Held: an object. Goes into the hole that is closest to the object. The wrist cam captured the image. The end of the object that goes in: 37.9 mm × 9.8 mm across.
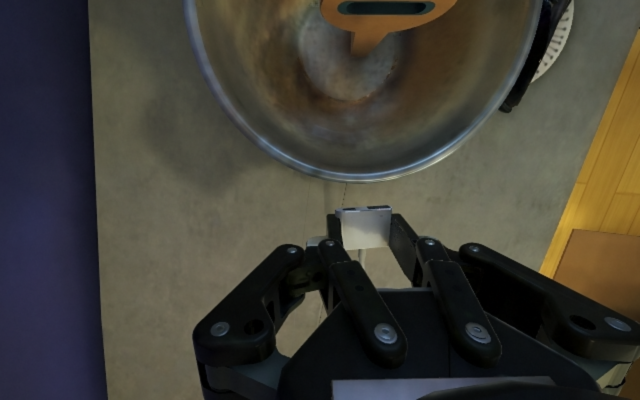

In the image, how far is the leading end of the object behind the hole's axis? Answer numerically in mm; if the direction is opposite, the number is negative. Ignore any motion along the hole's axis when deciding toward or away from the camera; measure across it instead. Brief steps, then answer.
Leading end at [364, 207], hole at [385, 8]
Gap along the axis ≈ 106.9 mm
Pushed straight in, it lands at [372, 13]
Its miss has a component of 4.3 px away from the viewer
Scale that way ≈ 0.89 px/mm
Offset = 4.3 / 0.89 = 4.8 mm
=> 4.8

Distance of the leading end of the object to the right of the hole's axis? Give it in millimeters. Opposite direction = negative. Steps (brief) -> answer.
Leading end at [364, 207], hole at [385, 8]
Gap along the axis ≈ 106.9 mm
Pushed straight in, it lands at [372, 13]
Its miss has a component of 13.0 px to the left
Scale that way ≈ 1.98 px/mm
Offset = 13.0 / 1.98 = 6.6 mm
=> -6.6

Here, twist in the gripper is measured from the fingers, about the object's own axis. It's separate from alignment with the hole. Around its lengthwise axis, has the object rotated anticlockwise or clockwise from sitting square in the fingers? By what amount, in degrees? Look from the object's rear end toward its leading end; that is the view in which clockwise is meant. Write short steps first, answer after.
Across its leading end, its midline runs from [335, 209] to [392, 205]
Square in the fingers, that would run from [334, 207] to [393, 207]
So it's rolled about 9° clockwise
=> Clockwise, 9°

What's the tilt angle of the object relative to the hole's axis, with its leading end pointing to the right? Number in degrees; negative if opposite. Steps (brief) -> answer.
Leading end at [364, 207]
30 mm back along its center line: [362, 251]
If it were straight, that would be at [362, 250]
The difference has a component of 0.3 px to the right
At about 1.53 px/mm, that's 0.3 / 1.53 = 0.2 mm
Its rear end leans asin(0.2 / 30) = 0° that way
=> 0

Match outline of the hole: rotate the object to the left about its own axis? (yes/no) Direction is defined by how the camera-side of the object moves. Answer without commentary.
Yes

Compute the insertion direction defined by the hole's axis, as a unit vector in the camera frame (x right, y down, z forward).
[0.00, -0.97, -0.25]

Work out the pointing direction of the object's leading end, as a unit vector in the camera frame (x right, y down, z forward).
[-0.01, -0.97, -0.24]

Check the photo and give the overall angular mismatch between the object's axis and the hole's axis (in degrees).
1°
